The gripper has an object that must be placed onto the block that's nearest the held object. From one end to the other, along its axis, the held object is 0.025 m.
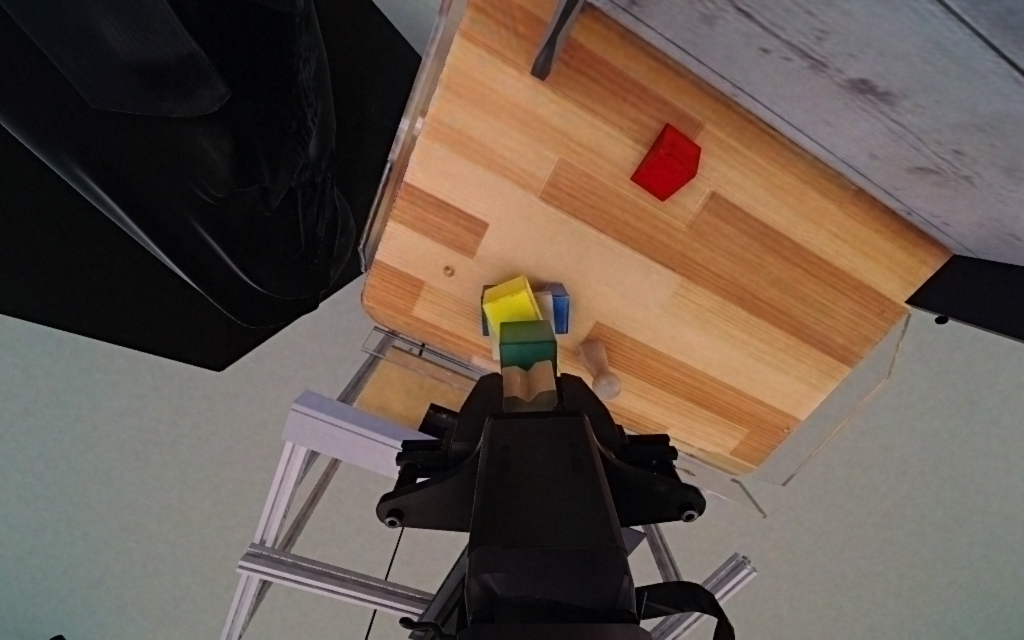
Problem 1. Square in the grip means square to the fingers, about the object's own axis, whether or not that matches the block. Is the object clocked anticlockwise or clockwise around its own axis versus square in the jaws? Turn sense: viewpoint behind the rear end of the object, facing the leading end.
Anticlockwise
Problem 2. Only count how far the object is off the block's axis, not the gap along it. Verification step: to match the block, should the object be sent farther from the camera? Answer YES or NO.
NO
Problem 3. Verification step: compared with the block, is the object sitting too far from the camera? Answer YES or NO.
YES
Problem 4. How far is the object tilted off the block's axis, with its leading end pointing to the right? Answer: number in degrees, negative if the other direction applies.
2
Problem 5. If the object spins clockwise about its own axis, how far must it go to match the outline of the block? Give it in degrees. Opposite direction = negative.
8
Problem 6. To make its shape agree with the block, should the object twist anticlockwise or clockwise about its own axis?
Clockwise
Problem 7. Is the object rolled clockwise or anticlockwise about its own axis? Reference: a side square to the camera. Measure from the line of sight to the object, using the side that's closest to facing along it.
Anticlockwise
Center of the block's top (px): (528, 367)
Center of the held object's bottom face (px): (530, 384)
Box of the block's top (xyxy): [498, 340, 557, 392]
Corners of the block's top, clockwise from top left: (498, 344), (557, 340), (557, 389), (502, 392)
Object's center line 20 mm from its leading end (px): (531, 409)
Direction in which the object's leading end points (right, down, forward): [0.01, -0.40, 0.92]
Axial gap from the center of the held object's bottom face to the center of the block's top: 8 mm
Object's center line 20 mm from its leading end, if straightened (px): (533, 408)
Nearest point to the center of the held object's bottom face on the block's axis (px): (530, 375)
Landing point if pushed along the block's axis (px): (529, 376)
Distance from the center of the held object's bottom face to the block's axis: 5 mm
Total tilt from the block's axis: 2 deg
